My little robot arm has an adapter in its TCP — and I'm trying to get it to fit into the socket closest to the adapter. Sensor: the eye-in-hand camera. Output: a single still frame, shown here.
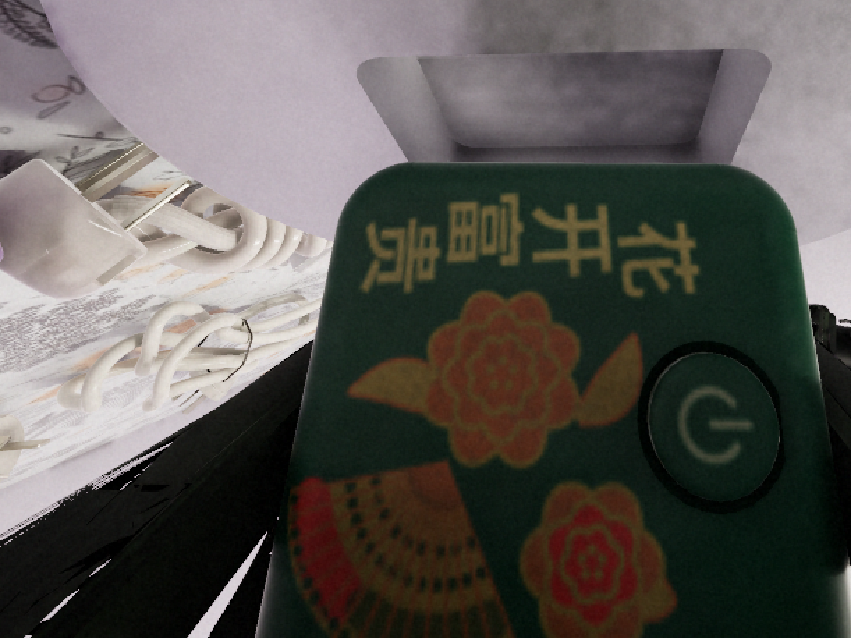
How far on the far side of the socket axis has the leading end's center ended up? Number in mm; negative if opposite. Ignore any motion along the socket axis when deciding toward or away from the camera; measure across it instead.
1.2
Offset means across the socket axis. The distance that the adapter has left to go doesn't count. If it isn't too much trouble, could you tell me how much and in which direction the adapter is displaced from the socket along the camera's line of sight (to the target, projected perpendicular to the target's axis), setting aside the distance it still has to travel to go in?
1.2 mm away from the camera
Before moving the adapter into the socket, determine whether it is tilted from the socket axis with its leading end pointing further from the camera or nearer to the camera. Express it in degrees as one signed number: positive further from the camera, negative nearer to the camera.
-10
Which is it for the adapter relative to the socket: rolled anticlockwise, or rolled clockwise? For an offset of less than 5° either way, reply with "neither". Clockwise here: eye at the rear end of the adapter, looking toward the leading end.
neither
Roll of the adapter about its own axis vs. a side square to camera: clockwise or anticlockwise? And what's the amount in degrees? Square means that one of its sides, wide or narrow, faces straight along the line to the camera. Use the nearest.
anticlockwise, 2°
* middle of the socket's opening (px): (569, 158)
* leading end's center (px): (570, 206)
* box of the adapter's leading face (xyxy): [374, 153, 759, 236]
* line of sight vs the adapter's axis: 76°
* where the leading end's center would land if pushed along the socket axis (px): (571, 161)
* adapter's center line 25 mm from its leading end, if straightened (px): (569, 365)
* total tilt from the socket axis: 10°
